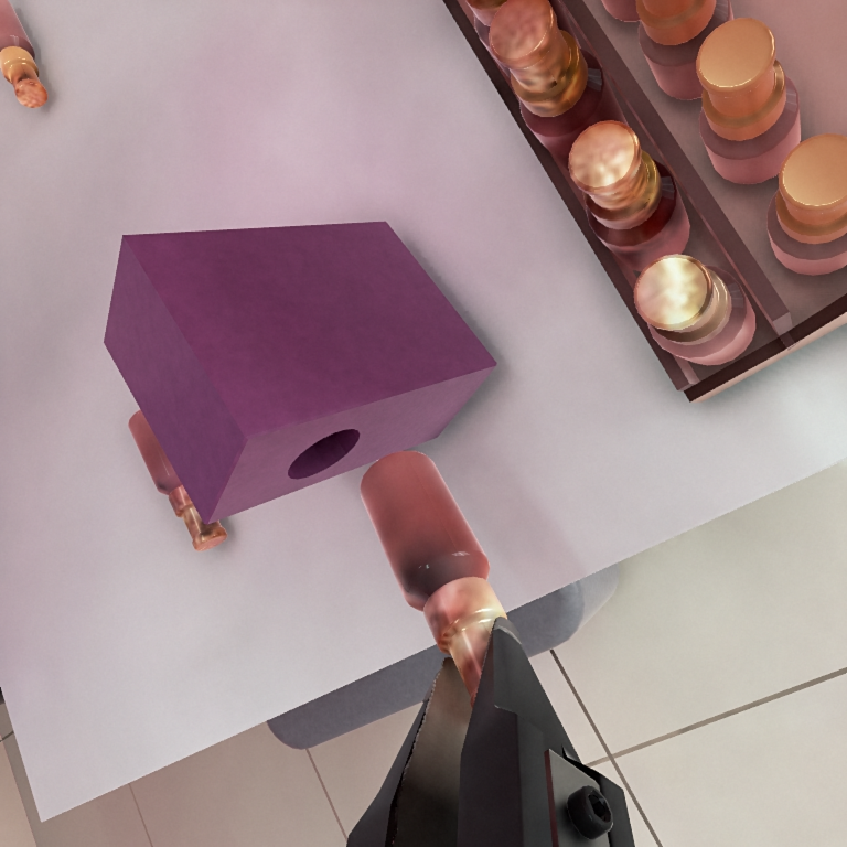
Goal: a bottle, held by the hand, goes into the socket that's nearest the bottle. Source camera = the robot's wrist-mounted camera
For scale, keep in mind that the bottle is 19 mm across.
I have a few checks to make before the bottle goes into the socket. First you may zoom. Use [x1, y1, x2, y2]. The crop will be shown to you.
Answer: [180, 350, 550, 720]
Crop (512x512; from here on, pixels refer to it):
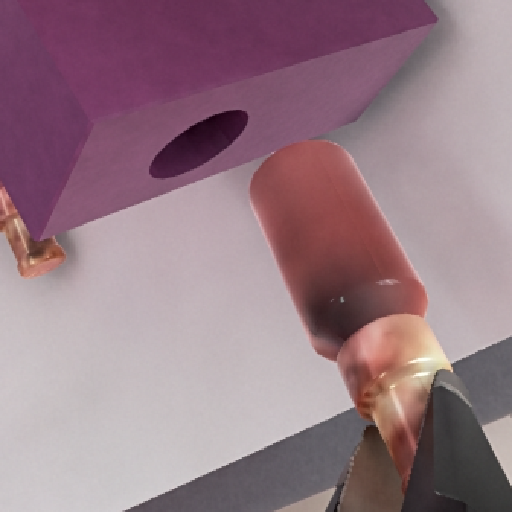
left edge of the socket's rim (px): (151, 176)
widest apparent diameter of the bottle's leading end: 108 px
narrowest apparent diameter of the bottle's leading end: 69 px
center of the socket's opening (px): (200, 144)
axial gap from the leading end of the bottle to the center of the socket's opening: 0.0151 m
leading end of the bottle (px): (298, 175)

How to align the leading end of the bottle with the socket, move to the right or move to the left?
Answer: left

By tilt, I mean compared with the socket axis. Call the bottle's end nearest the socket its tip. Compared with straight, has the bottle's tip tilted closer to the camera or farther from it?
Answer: Farther from the camera.

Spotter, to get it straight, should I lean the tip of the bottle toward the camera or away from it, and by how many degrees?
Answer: Toward the camera, 25°
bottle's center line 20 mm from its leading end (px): (341, 263)
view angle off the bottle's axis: 50°

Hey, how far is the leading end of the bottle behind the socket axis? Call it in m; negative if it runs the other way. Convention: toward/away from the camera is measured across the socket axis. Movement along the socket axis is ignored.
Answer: -0.0019
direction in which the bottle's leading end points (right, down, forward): [-0.36, -0.63, 0.68]
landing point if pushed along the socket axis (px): (251, 106)
